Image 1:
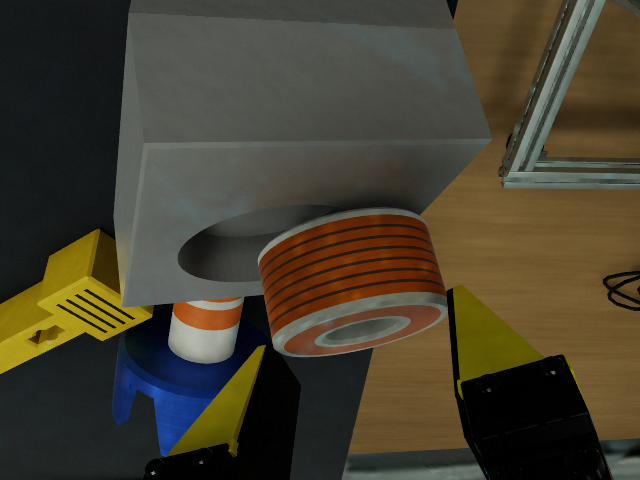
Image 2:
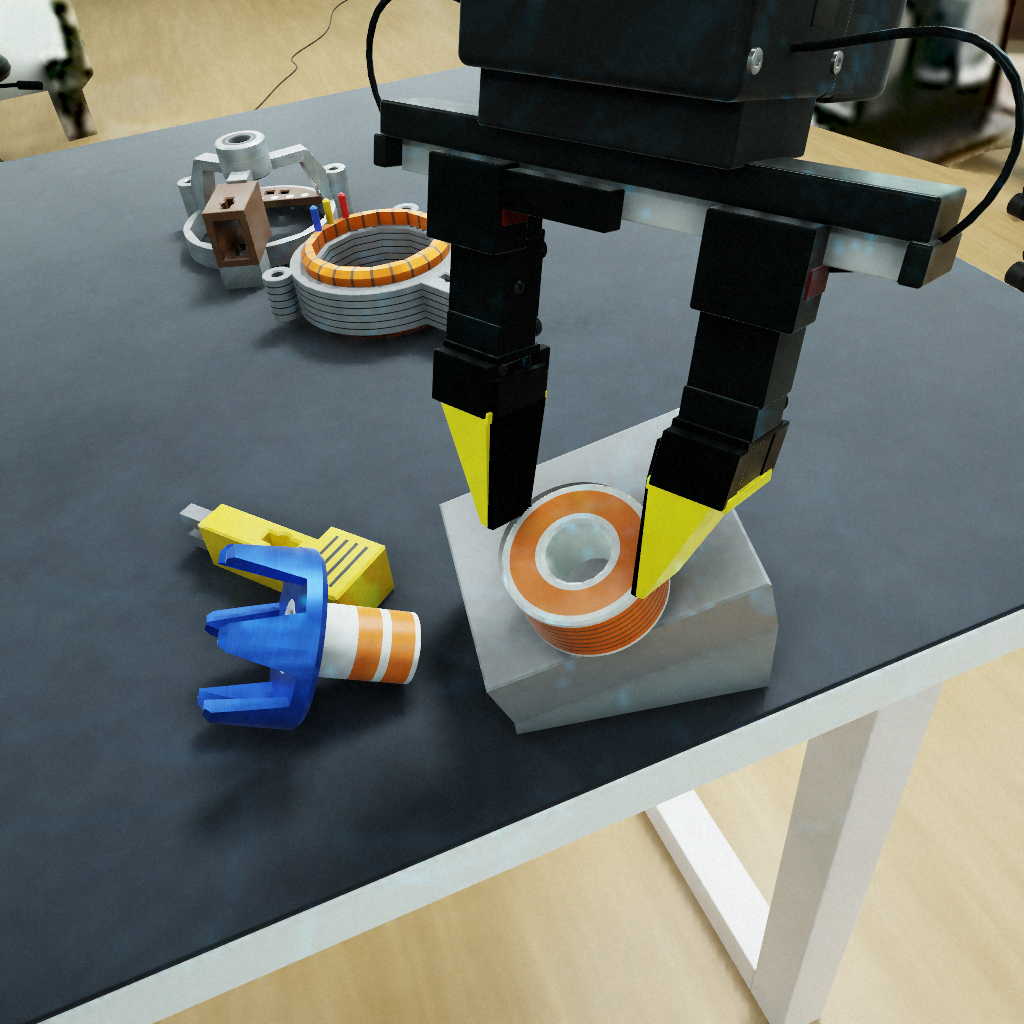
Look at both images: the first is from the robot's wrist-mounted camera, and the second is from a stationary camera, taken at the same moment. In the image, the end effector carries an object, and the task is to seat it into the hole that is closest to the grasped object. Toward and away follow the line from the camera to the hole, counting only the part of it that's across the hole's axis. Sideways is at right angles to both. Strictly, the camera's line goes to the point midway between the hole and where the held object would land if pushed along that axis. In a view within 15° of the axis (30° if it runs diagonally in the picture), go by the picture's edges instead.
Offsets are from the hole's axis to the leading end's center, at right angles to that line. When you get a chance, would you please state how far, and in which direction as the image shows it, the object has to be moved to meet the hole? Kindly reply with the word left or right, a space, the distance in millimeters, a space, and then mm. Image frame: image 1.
left 17.2 mm
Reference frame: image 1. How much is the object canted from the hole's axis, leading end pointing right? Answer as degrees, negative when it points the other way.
0
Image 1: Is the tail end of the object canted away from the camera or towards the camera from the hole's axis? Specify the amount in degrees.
0°
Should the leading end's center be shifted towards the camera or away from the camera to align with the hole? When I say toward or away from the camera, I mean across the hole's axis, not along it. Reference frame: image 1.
Towards
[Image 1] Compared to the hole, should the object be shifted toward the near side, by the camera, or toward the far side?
Toward the near side, 3.3 mm.
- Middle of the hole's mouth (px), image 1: x=273, y=247
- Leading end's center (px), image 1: x=342, y=244
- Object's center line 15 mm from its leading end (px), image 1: x=355, y=299
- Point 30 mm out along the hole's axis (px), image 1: x=295, y=363
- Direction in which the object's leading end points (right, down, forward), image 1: [-0.20, -0.91, 0.36]
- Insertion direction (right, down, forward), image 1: [-0.20, -0.91, 0.36]
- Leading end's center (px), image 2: x=596, y=587
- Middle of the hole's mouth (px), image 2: x=571, y=547
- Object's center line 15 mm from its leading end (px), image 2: x=584, y=564
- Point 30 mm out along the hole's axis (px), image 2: x=545, y=496
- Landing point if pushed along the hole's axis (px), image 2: x=597, y=590
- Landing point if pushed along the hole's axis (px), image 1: x=340, y=238
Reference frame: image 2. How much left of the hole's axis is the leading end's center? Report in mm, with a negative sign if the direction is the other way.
-1.0
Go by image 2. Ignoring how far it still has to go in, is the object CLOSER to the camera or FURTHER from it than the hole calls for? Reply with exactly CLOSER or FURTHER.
CLOSER
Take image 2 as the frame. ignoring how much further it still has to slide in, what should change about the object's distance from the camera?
make it farther
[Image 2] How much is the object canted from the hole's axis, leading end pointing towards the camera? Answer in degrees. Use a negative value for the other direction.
-1
